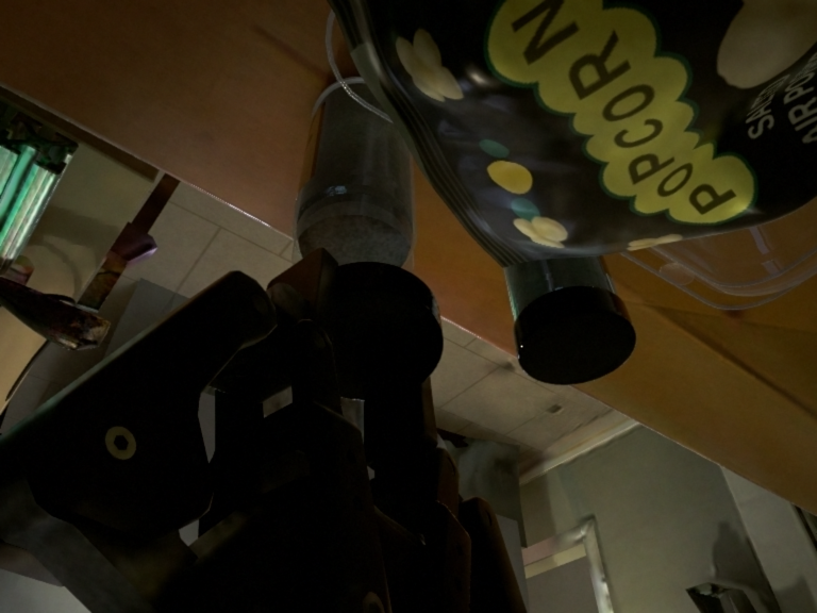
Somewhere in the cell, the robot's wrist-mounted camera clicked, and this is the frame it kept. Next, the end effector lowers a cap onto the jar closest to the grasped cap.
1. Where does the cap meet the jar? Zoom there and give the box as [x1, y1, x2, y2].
[250, 110, 520, 380]
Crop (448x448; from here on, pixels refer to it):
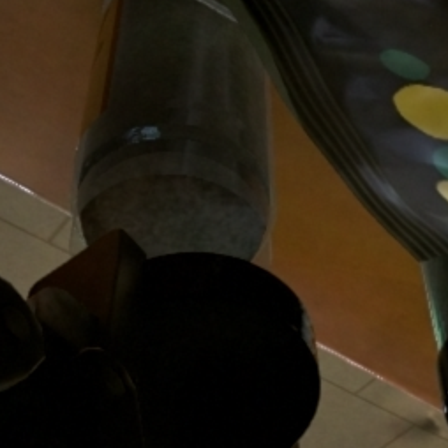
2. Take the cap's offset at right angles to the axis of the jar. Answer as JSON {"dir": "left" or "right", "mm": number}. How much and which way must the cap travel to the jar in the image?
{"dir": "left", "mm": 5}
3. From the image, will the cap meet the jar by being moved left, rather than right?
Yes
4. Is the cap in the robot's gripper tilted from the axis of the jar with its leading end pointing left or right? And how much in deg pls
left, 1°
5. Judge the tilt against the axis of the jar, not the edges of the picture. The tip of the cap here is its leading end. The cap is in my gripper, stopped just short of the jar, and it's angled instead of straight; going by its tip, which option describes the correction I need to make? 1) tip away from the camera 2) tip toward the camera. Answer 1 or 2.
2
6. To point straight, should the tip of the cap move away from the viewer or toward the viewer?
toward
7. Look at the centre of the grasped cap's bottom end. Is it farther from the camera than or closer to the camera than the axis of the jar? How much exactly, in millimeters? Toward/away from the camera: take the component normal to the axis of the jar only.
farther, 6 mm
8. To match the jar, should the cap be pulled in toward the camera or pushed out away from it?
Pulled in
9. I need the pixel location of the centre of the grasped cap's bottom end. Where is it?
(195, 350)
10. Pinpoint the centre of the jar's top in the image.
(173, 226)
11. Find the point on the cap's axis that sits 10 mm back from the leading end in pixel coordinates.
(195, 386)
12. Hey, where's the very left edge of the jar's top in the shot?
(79, 222)
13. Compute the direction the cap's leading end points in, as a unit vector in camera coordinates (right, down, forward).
[-0.05, -0.62, 0.78]
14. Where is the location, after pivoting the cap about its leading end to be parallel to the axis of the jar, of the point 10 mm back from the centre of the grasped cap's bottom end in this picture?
(194, 391)
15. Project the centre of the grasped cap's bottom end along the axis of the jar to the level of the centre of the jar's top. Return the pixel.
(198, 251)
